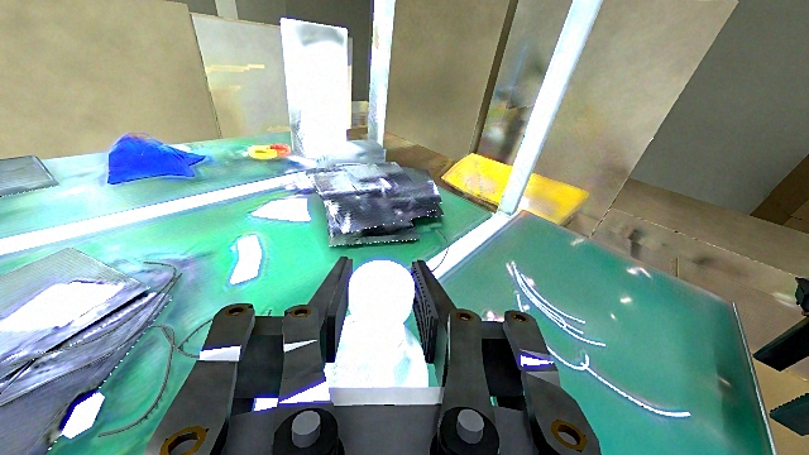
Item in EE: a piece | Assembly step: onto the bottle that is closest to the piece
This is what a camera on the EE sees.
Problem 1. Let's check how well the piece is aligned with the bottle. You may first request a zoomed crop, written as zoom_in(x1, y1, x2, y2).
zoom_in(320, 240, 450, 370)
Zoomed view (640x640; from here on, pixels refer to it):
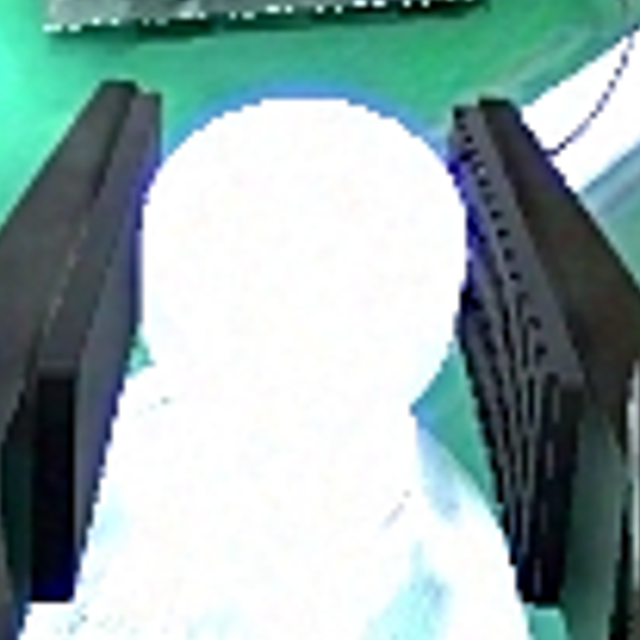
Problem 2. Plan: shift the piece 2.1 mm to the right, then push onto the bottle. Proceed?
No. Tilt the piece's back end 10.6 degrees away from the viewer, pivoting on its lower end. Then make that move, and guide it straight on.
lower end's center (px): (299, 300)
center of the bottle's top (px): (300, 438)
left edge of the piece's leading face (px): (144, 283)
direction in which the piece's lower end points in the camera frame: [-0.11, 0.70, 0.70]
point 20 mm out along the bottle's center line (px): (313, 335)
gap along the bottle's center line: 25.7 mm
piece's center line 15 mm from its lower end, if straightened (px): (310, 209)
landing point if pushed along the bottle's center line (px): (283, 436)
